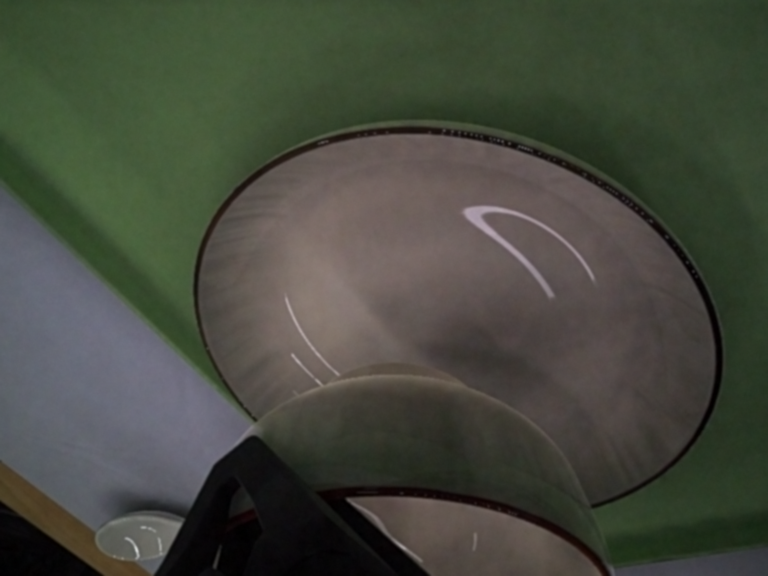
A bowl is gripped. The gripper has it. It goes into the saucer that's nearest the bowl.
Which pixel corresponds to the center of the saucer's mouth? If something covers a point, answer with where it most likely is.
(436, 367)

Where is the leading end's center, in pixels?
(398, 418)

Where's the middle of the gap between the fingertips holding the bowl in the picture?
(251, 455)

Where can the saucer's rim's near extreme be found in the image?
(502, 146)

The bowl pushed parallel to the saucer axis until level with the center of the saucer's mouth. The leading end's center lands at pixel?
(408, 384)

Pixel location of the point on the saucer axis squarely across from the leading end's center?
(427, 401)

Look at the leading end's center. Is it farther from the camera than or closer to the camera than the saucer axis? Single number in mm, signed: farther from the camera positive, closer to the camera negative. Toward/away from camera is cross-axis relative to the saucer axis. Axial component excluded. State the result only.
12.9

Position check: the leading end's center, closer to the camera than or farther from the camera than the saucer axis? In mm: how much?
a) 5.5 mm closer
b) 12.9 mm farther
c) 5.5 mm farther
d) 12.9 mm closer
b

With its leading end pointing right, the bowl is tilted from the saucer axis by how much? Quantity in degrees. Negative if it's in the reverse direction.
-10

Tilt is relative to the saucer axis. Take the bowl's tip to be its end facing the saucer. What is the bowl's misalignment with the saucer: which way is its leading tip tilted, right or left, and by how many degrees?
Left, 10 degrees

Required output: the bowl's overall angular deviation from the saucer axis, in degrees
11°
